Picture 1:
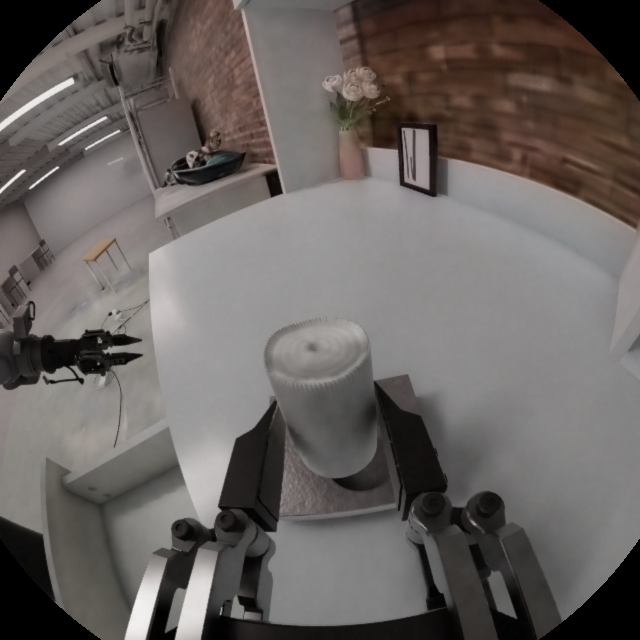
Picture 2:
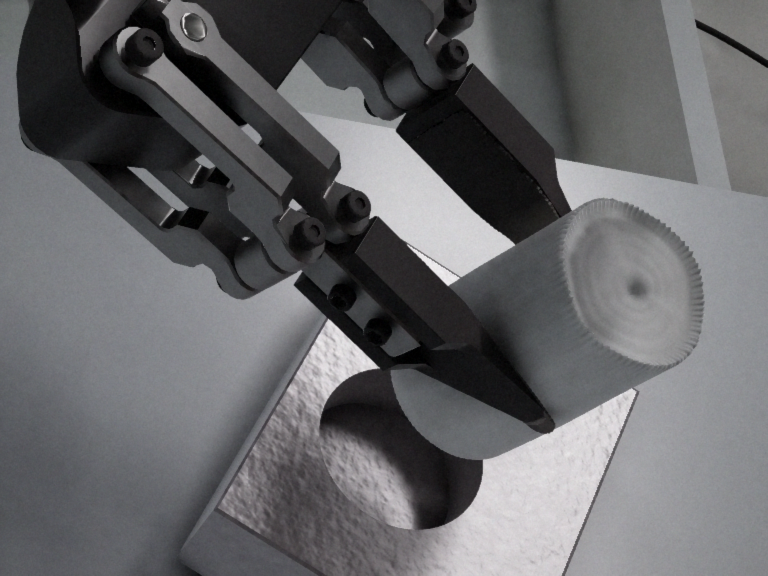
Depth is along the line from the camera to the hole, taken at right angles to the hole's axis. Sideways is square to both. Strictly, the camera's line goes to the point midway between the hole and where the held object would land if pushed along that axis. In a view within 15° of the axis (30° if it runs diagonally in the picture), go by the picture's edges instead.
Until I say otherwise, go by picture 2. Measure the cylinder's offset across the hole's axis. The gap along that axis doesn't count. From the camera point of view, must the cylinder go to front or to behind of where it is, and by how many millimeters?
To front, 10.4 mm
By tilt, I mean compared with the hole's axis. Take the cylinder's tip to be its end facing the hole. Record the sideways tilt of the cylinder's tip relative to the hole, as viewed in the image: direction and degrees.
Left, 11.3°
